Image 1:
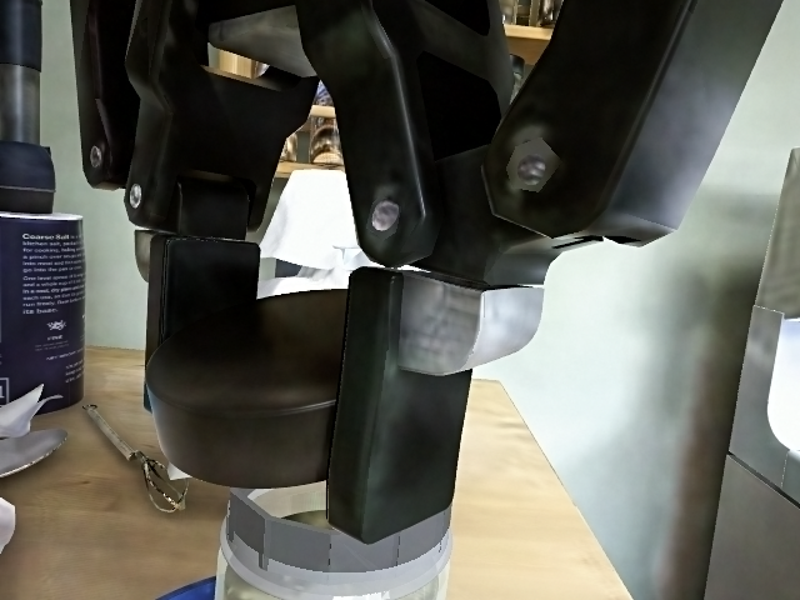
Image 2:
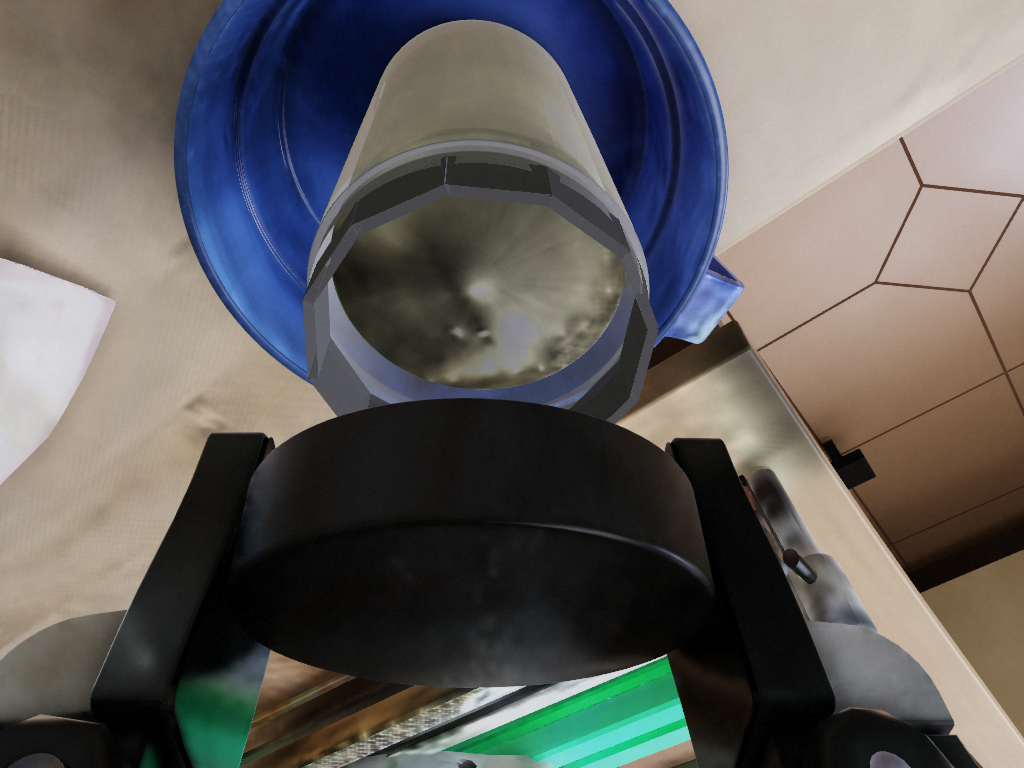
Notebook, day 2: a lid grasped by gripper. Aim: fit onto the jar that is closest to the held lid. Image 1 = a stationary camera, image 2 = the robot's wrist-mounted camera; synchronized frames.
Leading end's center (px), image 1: (303, 399)
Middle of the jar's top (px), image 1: (343, 471)
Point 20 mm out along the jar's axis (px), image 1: (351, 379)
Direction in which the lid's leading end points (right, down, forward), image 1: [0.07, 0.94, 0.34]
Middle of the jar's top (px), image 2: (480, 353)
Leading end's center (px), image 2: (475, 519)
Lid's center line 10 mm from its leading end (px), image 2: (475, 600)
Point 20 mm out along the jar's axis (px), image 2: (480, 458)
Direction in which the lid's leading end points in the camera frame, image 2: [-0.03, -0.79, 0.61]
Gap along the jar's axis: 18 mm
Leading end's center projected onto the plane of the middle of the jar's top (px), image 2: (476, 423)
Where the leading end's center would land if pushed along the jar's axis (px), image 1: (297, 488)
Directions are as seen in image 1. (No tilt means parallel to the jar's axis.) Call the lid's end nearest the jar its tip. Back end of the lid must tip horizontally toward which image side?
Right
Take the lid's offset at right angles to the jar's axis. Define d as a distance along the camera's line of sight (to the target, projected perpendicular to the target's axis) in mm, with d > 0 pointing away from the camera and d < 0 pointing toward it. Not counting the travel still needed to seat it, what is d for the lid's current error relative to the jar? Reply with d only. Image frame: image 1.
-8
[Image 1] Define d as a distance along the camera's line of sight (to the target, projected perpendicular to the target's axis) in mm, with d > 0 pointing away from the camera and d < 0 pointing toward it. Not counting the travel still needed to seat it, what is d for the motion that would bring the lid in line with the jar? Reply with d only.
8
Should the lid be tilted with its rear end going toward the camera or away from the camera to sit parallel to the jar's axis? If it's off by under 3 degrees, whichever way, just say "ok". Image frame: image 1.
Away
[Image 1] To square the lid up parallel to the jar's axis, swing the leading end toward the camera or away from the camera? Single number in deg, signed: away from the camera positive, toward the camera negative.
-11
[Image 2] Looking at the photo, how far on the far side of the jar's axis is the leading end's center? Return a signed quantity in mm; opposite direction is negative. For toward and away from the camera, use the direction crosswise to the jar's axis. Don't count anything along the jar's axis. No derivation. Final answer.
12
